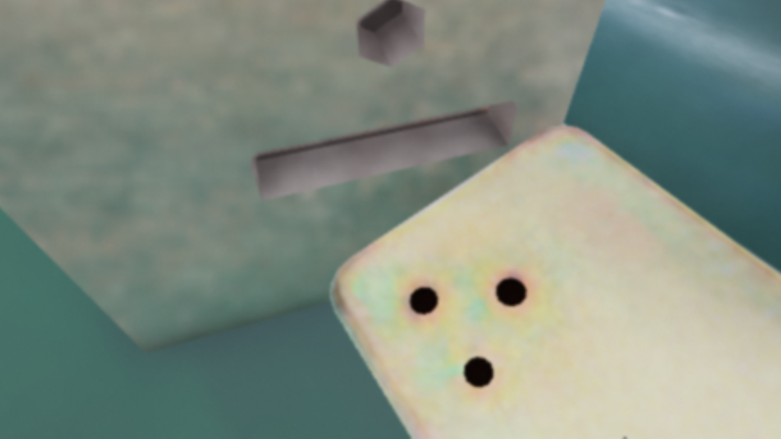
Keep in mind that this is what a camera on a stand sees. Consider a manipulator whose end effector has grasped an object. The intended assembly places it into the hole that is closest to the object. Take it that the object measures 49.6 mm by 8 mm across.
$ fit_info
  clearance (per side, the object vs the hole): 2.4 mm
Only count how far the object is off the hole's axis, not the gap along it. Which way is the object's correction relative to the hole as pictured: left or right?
Left
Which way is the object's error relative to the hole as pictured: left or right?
Right
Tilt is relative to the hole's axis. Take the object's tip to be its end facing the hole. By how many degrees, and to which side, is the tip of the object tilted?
15° to the left
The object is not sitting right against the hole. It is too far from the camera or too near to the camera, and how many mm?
Too near to the camera, by 6 mm.
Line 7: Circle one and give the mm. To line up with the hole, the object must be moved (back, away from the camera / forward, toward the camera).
Back, away from the camera, 6 mm
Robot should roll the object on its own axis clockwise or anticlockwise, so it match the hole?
clockwise
